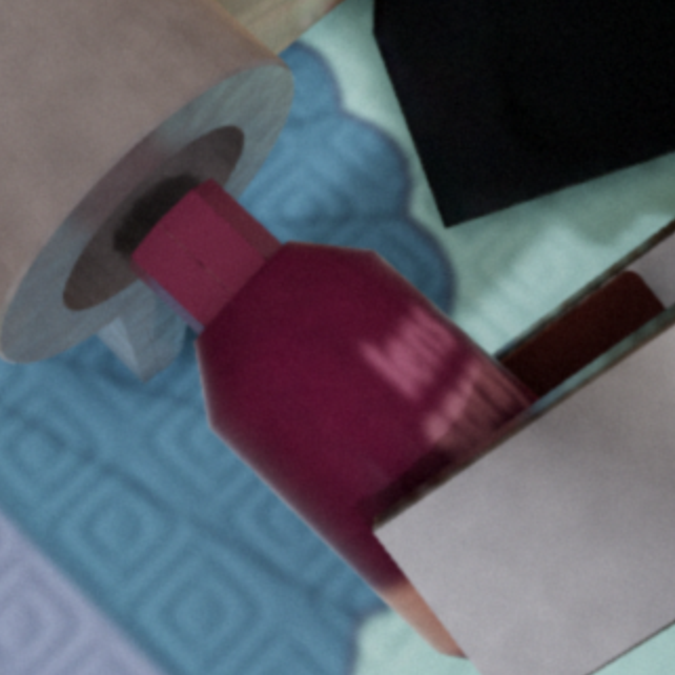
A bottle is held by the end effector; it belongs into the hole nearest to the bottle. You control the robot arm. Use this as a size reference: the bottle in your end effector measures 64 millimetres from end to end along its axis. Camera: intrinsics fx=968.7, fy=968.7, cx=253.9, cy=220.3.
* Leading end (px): (169, 222)
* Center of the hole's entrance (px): (157, 220)
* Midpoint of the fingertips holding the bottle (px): (445, 547)
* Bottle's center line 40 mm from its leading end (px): (396, 436)
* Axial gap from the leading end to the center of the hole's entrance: 2 mm
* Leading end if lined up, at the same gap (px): (169, 232)
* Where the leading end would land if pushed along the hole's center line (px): (156, 210)

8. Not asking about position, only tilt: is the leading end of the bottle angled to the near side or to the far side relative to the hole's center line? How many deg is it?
Near side, 8°

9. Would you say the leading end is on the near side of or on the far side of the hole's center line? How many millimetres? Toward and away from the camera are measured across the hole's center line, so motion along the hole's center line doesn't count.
Near side, 3 mm

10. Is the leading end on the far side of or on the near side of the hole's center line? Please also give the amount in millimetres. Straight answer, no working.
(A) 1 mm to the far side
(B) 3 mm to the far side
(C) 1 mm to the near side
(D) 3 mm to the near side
D
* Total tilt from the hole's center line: 8°
